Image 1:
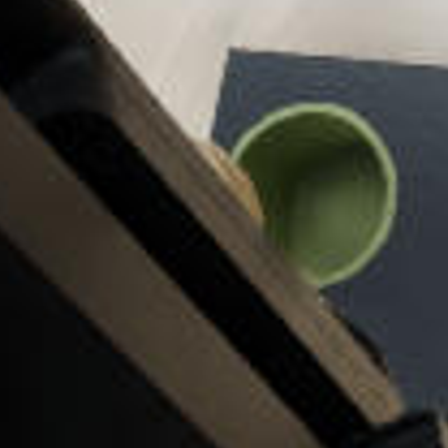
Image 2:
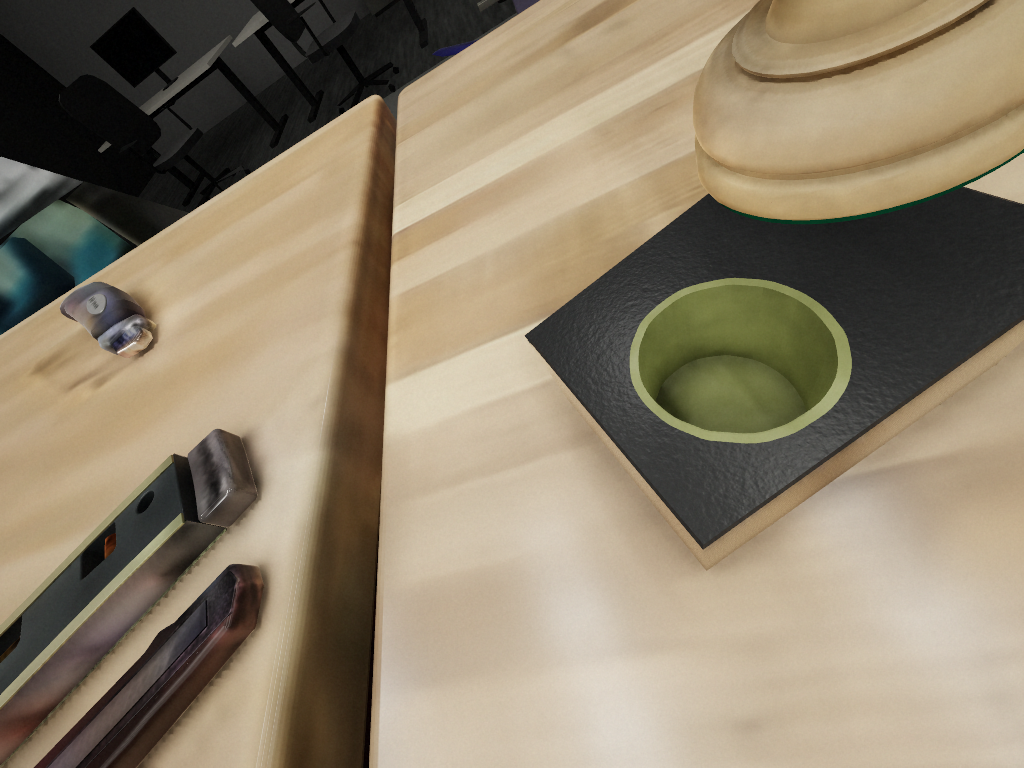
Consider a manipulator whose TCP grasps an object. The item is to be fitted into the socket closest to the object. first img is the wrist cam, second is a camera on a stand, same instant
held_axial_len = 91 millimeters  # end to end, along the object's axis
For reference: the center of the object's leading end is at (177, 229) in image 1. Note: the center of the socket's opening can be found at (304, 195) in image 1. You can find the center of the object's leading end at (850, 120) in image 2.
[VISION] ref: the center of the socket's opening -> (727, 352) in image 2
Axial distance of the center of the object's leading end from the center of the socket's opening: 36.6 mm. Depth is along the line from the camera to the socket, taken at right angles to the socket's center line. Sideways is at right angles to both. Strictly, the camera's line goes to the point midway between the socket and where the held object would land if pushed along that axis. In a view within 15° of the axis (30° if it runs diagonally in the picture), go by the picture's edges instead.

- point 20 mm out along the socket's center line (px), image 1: (254, 177)
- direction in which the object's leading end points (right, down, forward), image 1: [0.48, 0.27, 0.83]
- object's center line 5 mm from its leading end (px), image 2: (855, 73)
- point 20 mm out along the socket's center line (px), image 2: (731, 280)
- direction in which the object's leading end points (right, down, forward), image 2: [0.52, 0.46, 0.72]
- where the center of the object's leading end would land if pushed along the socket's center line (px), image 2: (795, 320)
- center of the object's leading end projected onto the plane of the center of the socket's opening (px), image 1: (277, 256)
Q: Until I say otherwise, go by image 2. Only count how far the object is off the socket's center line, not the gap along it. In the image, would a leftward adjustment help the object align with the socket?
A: Yes
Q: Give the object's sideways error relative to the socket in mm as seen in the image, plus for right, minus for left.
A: +10 mm
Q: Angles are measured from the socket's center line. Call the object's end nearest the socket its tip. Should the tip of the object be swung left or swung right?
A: It should be swung left.
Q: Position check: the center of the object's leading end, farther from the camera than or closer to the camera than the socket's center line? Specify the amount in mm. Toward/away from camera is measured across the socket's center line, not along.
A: farther, 8 mm
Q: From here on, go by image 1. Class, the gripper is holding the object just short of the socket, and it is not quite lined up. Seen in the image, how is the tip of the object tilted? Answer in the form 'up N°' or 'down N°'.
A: down 6°
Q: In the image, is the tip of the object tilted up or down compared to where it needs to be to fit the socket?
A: down
